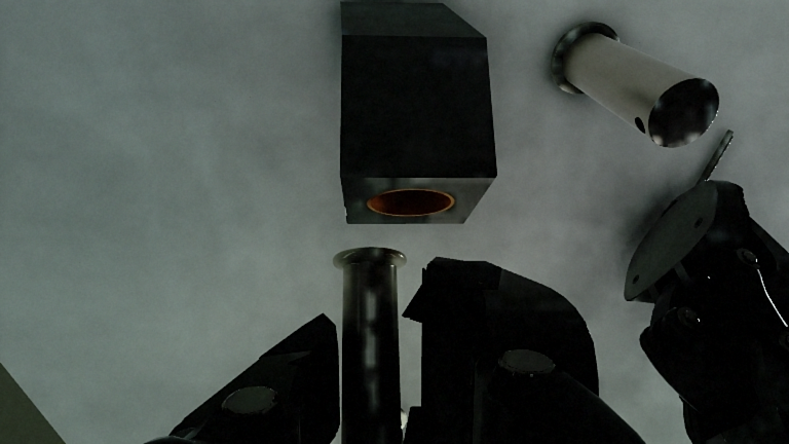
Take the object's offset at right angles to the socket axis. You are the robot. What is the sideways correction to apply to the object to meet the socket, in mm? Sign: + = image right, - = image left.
+10.9 mm
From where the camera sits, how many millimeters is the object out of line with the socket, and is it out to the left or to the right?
10.9 mm, to the left
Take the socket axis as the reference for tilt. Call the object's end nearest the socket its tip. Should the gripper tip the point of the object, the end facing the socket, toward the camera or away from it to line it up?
Toward the camera
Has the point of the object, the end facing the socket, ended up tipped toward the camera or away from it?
Away from it
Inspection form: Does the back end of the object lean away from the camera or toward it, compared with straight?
The back end leans 4° toward the camera.
